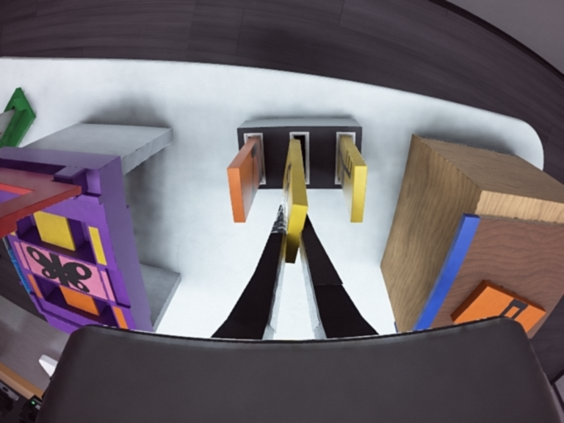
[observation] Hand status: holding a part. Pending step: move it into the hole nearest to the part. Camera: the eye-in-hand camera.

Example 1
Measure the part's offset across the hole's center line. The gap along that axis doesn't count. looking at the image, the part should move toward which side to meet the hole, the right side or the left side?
the right side

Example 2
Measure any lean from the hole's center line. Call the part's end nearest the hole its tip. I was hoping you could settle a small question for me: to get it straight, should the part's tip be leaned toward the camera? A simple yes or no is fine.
No

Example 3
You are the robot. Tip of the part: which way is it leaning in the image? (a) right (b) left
b

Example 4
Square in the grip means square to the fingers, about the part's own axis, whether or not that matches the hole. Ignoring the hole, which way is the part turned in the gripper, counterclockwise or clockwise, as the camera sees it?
It's turned clockwise in the gripper.

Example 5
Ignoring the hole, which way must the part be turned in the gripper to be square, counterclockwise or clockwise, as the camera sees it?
It must be turned counterclockwise in the gripper.

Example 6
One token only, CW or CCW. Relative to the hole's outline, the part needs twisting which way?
CCW

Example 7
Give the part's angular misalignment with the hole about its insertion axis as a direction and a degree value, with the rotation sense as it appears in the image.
clockwise 11 deg
